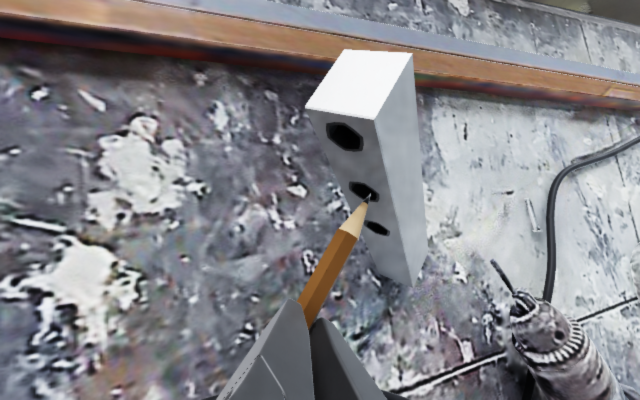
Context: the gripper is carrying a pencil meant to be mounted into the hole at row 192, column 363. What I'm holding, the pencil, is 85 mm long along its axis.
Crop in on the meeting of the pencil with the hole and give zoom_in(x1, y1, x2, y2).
zoom_in(280, 120, 480, 320)
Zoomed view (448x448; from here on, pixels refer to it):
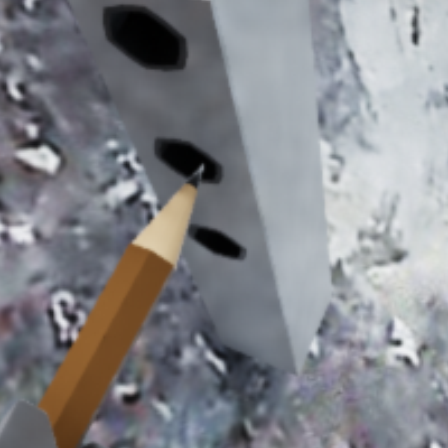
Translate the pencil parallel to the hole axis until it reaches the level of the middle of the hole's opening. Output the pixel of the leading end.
x=222, y=128
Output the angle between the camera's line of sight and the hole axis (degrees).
65°
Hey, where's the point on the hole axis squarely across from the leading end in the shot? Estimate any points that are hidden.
x=171, y=192
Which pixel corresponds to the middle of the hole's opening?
x=187, y=161
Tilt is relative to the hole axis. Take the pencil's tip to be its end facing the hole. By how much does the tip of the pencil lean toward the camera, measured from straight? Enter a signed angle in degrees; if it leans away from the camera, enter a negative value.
6°
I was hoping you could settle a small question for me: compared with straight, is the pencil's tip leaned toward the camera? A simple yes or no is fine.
Yes
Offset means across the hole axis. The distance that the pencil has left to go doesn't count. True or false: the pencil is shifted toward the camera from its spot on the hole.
True
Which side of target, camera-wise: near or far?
Near.
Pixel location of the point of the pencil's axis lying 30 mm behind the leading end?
x=96, y=359
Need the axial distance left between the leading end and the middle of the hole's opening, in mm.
6 mm
